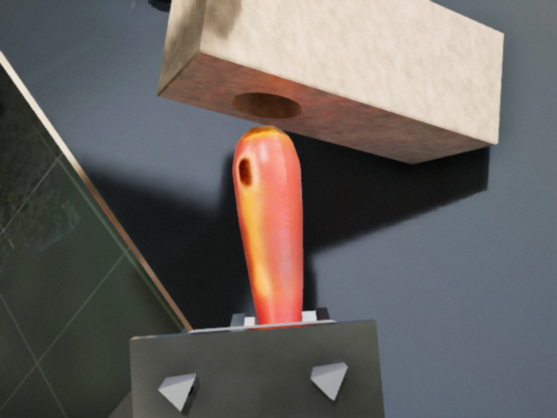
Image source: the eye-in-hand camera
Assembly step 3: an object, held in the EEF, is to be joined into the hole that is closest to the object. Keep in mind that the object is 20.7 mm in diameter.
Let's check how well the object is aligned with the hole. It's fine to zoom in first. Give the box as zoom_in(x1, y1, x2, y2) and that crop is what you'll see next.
zoom_in(150, 80, 450, 380)
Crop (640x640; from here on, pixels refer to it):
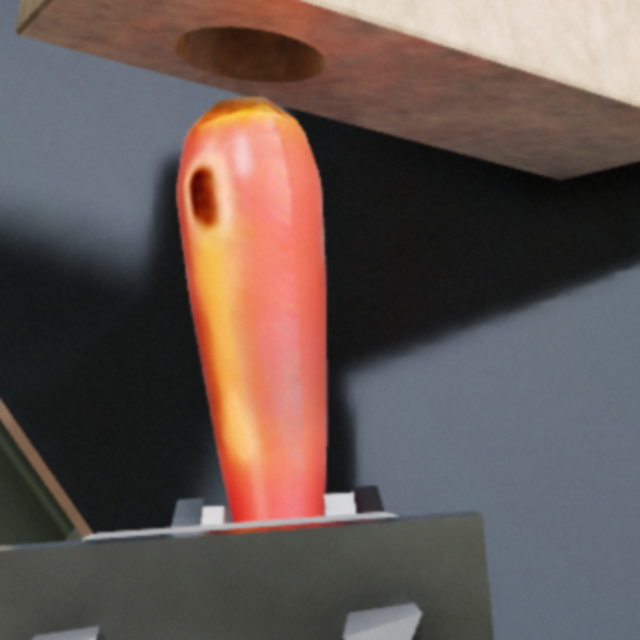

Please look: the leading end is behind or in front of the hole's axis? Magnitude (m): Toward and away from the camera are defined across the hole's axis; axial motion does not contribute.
Behind, 0.0007 m

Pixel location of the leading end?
[240, 102]

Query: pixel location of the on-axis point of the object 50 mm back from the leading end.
[272, 450]

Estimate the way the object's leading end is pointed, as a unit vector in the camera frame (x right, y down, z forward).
[-0.09, -1.00, 0.03]

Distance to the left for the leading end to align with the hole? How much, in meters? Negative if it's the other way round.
-0.0005

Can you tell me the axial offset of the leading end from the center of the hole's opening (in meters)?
0.0067 m

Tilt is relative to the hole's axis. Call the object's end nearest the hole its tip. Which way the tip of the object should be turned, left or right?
It should be turned to the right.

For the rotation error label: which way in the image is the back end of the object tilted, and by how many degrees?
Right, 12.2°

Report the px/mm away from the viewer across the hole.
2.3

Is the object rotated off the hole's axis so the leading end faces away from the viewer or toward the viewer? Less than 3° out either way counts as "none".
Toward

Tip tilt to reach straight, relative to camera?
6.8° away from the camera.

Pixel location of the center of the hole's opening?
[249, 56]

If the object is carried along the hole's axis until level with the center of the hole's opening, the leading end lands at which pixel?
[246, 57]

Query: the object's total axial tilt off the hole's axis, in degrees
14.0°
